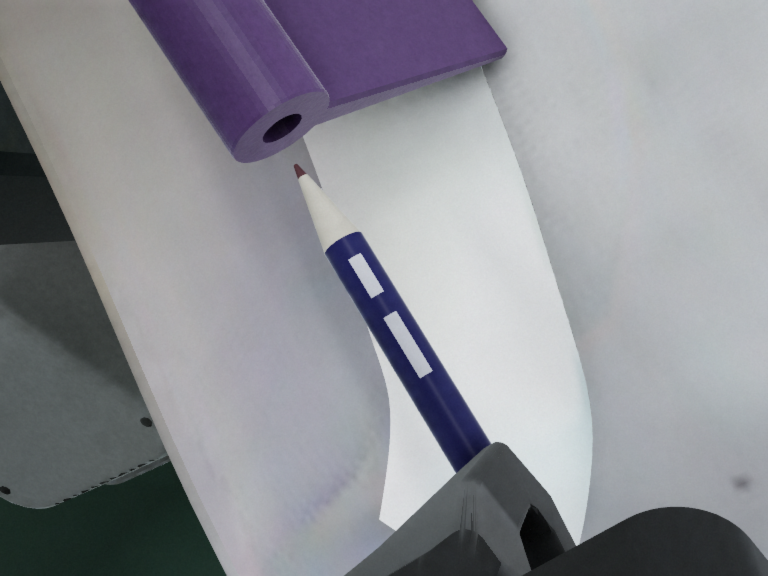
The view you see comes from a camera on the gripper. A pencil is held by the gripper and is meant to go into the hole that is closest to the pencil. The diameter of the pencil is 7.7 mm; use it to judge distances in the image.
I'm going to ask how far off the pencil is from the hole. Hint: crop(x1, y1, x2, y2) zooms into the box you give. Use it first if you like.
crop(160, 40, 450, 330)
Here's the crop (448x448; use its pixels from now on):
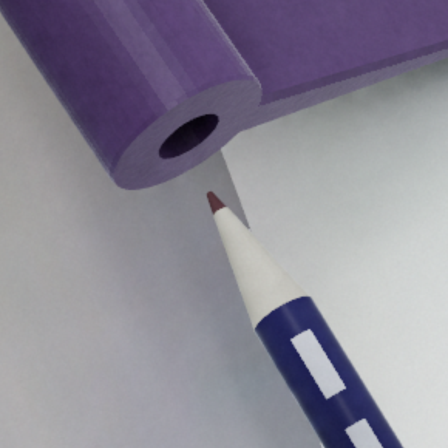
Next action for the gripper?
Tilt the pencil's rear end 3 degrees to the right and 4 degrees away from the viewer, pivoting on its leading end. Shift the pencil 1.8 mm to the right and 5.1 mm away from the viewer. Then guide it straight in.
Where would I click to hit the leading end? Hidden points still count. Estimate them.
(208, 191)
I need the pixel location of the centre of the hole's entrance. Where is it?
(188, 136)
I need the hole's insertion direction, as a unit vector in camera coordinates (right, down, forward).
[-0.55, -0.82, 0.14]
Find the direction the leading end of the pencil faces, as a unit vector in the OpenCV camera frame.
[-0.51, -0.83, 0.22]
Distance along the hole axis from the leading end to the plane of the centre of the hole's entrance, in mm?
8.9 mm
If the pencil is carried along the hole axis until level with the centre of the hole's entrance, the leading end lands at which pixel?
(168, 132)
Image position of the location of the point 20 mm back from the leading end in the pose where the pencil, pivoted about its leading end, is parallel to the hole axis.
(301, 329)
